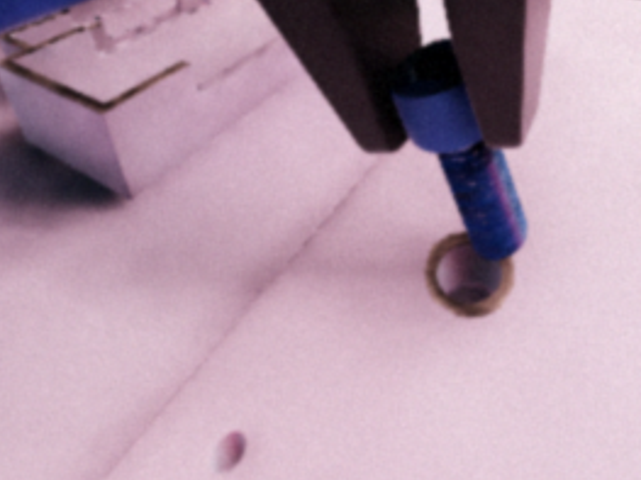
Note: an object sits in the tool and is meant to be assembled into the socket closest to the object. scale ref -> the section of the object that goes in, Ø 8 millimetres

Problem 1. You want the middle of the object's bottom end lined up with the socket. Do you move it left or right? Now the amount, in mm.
Left, 4 mm
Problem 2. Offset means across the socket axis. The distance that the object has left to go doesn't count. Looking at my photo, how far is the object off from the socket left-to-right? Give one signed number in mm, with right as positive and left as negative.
+4 mm
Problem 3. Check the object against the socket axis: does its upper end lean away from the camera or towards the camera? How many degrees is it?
Away, 2°
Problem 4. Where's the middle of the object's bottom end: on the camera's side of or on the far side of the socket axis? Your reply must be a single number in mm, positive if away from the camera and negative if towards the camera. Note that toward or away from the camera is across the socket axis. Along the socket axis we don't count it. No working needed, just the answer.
0
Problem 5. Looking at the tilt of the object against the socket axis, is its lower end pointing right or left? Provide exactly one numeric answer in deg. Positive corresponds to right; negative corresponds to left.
16
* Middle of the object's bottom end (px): x=500, y=235
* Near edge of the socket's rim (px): x=468, y=304
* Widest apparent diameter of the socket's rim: 65 px
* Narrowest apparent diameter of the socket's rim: 63 px
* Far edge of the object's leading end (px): x=499, y=211
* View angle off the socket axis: 36°
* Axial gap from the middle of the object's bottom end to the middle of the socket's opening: 7 mm
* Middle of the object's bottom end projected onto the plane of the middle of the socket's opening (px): x=500, y=273
